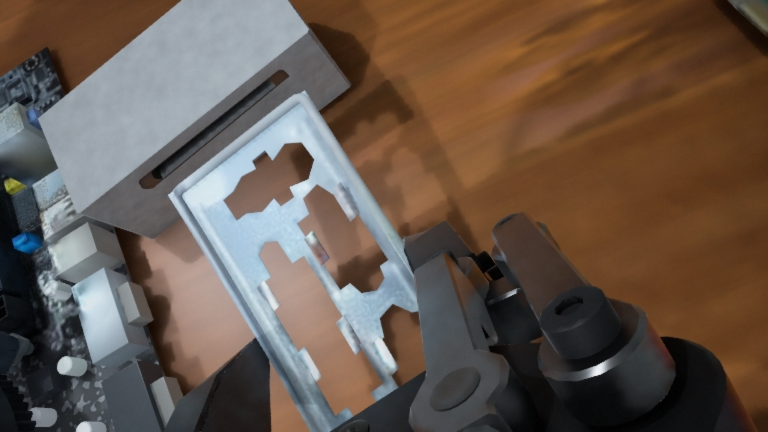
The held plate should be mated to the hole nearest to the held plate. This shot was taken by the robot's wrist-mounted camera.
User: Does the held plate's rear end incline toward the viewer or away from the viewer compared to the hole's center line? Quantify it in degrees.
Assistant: 13° away
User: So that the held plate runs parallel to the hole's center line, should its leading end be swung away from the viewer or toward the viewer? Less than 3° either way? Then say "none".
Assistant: away
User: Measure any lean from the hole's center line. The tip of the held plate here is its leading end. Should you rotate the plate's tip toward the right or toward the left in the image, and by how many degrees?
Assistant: Toward the right, 2°
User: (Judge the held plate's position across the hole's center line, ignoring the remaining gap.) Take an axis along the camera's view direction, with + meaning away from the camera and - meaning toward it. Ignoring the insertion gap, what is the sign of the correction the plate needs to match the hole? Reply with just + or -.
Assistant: +
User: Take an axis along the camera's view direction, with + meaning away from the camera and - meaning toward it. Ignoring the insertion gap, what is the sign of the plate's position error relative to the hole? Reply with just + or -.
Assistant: -
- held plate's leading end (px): (232,140)
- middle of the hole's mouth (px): (211,130)
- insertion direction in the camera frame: [-0.52, -0.76, 0.40]
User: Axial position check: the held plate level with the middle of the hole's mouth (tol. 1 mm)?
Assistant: no
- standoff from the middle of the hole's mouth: 26 mm
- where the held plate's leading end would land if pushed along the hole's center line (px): (196,78)
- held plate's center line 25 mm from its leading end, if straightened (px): (271,205)
